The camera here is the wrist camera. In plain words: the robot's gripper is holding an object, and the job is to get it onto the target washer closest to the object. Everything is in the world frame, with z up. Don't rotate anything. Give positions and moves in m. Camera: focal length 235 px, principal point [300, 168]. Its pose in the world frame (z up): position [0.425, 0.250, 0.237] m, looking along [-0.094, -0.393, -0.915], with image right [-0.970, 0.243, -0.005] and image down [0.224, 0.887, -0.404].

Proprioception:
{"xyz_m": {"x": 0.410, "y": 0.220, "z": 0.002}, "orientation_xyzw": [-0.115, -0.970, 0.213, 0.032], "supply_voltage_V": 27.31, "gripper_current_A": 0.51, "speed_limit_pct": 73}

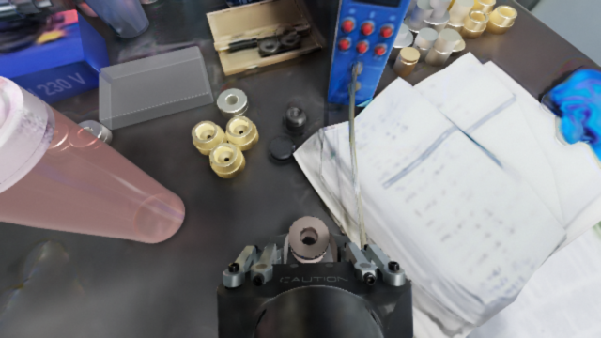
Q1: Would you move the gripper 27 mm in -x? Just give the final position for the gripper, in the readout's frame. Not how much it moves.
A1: {"x": 0.383, "y": 0.220, "z": 0.002}
